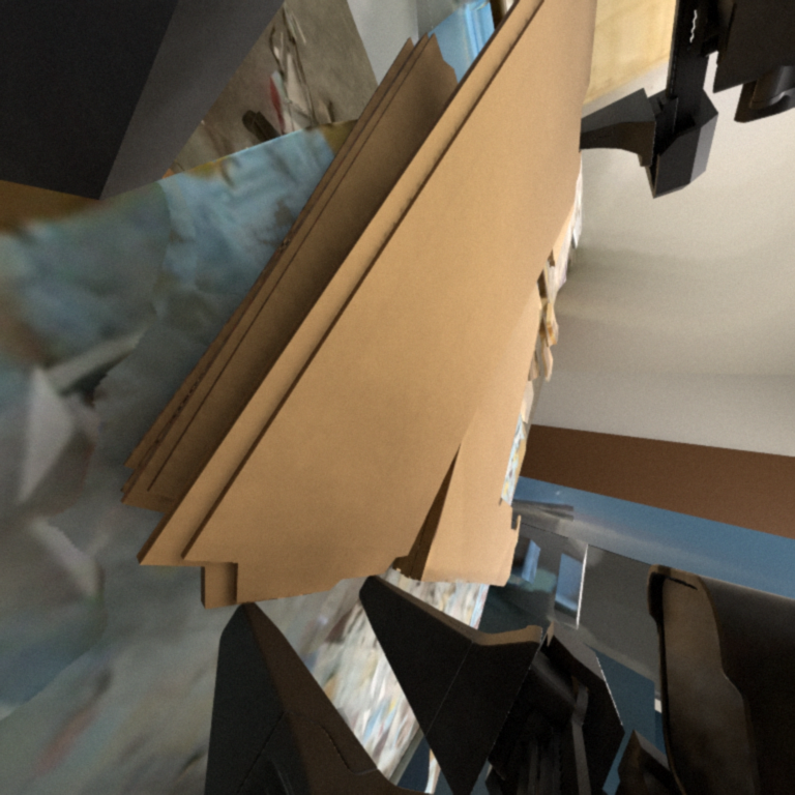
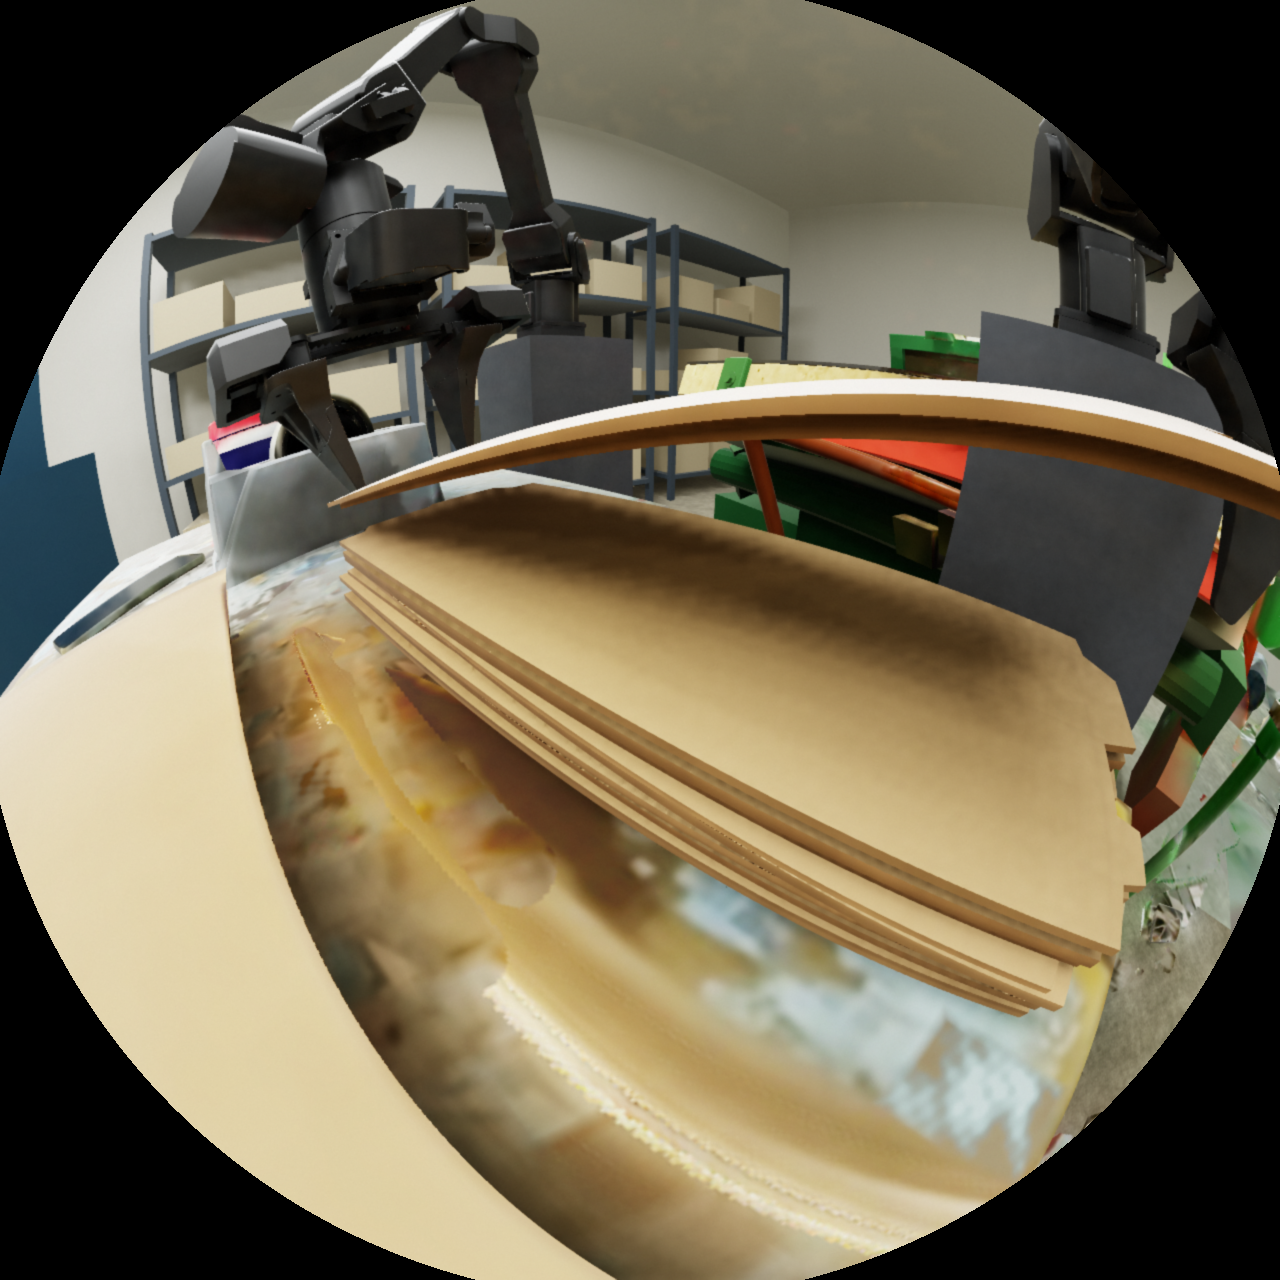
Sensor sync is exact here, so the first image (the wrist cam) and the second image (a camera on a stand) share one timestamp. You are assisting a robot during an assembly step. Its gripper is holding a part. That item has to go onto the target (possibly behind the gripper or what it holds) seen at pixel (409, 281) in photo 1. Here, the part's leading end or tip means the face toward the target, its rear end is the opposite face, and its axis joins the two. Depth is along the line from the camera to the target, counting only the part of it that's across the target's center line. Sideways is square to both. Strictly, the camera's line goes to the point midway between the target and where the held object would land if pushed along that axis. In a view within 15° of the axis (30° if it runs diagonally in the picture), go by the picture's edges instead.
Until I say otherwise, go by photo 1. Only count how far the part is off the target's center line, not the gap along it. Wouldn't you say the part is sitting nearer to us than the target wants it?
Yes

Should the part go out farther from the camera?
Yes

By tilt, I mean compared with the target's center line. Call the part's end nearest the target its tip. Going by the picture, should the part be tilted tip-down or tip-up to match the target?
tip-down

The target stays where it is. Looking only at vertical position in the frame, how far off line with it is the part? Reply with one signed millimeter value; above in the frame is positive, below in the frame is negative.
-1.2 mm

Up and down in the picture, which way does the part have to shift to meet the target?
Up

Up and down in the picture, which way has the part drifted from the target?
Down
